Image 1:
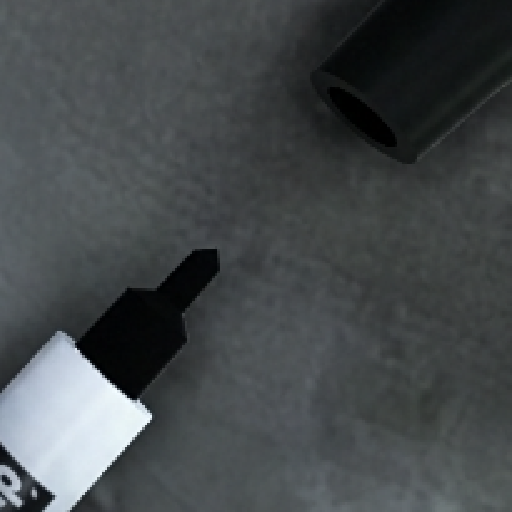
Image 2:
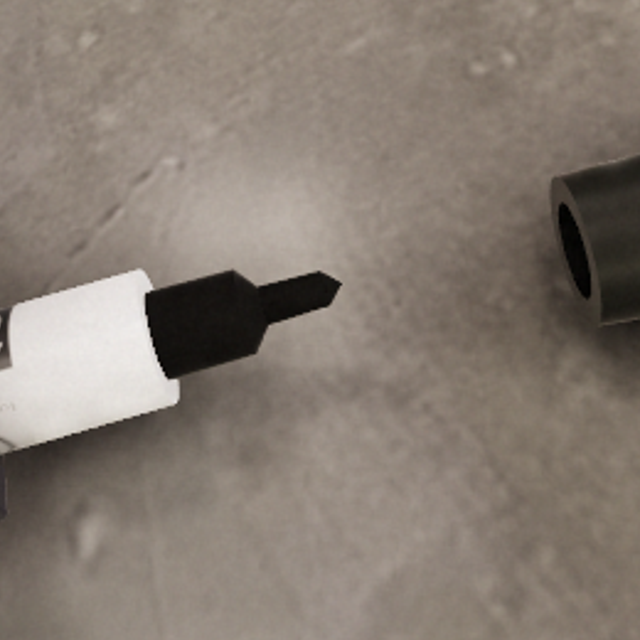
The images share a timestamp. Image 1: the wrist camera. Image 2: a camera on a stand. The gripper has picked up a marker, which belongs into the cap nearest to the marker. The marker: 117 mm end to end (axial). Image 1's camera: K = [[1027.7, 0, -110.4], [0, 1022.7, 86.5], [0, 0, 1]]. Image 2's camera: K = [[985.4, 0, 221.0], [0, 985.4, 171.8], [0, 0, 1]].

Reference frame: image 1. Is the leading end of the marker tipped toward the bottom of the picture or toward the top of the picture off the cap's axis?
Up
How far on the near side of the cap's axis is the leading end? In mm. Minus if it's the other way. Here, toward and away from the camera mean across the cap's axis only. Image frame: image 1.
2.3
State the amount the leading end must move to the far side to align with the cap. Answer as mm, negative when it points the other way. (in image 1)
2.3
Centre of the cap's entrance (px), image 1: (361, 116)
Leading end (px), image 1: (218, 248)
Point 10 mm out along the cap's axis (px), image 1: (303, 171)
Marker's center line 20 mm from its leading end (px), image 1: (110, 366)
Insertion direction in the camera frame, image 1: [0.72, -0.69, -0.02]
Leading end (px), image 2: (342, 283)
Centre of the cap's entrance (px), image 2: (574, 250)
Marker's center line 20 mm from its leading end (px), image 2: (166, 333)
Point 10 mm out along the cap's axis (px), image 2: (480, 271)
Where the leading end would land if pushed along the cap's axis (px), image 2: (571, 232)
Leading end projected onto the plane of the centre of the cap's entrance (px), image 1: (363, 111)
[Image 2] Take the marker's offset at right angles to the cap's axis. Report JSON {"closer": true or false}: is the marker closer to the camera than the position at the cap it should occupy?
{"closer": true}
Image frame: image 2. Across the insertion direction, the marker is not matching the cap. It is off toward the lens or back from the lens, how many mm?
Toward the lens, 1.2 mm.
